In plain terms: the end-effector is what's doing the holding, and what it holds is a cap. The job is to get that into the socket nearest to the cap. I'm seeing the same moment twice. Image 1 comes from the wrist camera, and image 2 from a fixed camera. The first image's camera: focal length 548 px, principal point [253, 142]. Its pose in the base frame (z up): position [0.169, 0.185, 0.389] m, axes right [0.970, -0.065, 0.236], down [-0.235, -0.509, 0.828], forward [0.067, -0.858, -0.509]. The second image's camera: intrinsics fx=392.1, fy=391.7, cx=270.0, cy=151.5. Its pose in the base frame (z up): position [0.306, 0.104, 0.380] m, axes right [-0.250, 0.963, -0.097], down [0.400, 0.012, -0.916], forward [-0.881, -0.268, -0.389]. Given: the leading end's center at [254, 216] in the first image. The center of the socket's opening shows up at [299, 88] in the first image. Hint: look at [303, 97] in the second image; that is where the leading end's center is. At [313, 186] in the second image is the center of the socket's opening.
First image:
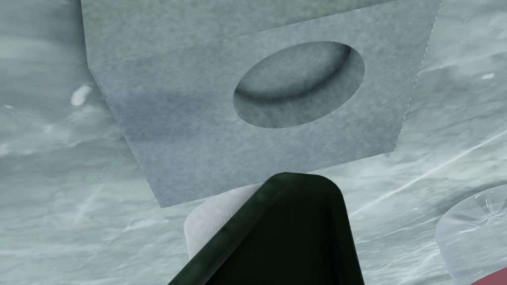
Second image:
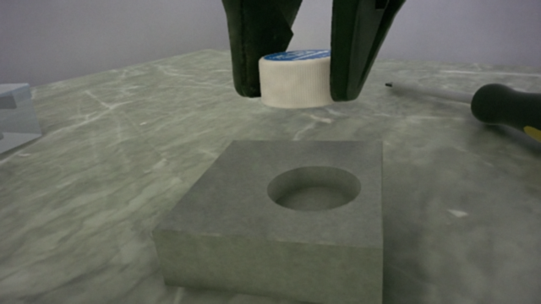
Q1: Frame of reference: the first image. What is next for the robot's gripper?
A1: Swing the cap's tail end 2° right, pivoting on its leading end. Move the cap 17.7 mm right and 2.6 mm to the near side. Then slide it straight in.
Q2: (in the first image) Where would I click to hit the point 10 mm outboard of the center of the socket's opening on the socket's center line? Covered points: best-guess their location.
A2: [312, 124]
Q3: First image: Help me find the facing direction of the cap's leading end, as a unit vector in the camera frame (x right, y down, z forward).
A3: [-0.19, -0.84, 0.51]
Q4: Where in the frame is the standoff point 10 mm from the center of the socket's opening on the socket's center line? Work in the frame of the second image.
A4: [311, 159]
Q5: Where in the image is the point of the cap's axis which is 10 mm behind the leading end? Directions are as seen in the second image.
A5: [302, 69]
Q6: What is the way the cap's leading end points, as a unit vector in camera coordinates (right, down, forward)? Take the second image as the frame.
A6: [0.08, 0.93, 0.35]
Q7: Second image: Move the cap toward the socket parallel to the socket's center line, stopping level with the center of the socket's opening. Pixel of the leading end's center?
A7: [308, 163]
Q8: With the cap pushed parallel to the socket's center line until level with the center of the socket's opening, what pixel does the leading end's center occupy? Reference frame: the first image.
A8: [228, 117]
